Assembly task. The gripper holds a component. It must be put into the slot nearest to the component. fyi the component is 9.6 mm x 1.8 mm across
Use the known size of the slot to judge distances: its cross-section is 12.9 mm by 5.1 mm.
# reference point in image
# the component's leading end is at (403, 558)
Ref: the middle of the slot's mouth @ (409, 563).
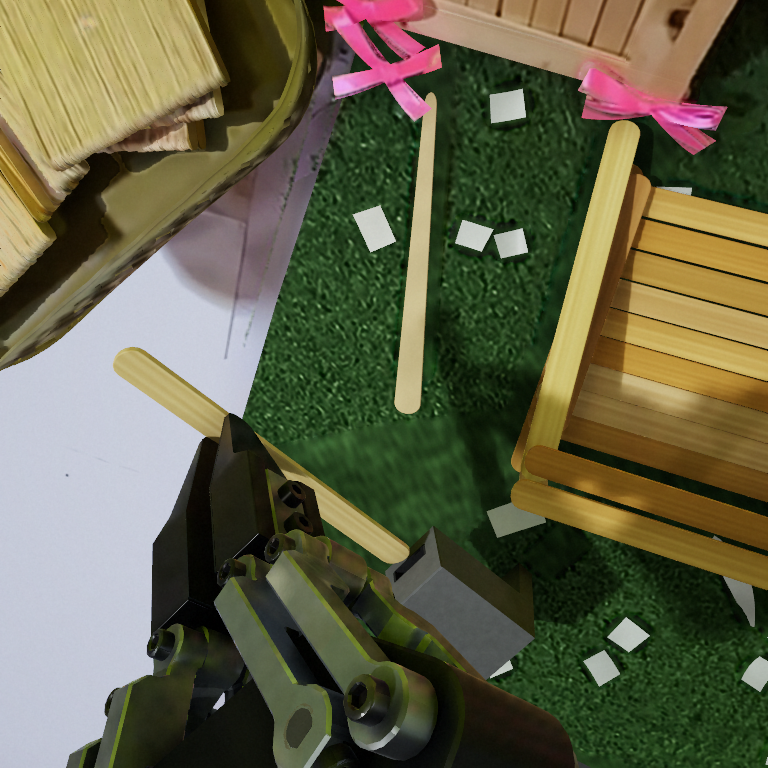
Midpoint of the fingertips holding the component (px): (226, 426)
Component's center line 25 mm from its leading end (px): (351, 521)
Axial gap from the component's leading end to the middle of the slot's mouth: 2.5 mm
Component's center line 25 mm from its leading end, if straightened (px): (343, 513)
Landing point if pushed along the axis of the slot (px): (408, 563)

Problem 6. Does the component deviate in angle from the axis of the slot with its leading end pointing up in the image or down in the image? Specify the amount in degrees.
1° up

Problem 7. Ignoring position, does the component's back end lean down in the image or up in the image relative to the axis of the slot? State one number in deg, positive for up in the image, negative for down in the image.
-1

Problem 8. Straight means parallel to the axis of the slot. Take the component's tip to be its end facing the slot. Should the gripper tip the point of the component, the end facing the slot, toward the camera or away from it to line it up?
Toward the camera

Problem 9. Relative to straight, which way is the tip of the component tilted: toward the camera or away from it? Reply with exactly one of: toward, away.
away

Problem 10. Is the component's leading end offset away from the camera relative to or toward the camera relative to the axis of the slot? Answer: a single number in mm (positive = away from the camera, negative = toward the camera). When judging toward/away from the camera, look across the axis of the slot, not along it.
0.3

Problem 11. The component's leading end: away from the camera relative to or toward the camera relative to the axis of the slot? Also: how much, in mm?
0.3 mm away

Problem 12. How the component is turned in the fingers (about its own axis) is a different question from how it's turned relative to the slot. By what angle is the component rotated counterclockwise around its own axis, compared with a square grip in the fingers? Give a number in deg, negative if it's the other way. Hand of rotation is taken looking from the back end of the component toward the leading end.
-12

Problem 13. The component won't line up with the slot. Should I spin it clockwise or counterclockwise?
Spin it 12° counterclockwise.
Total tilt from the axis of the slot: 16°
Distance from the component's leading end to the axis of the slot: 0.3 mm
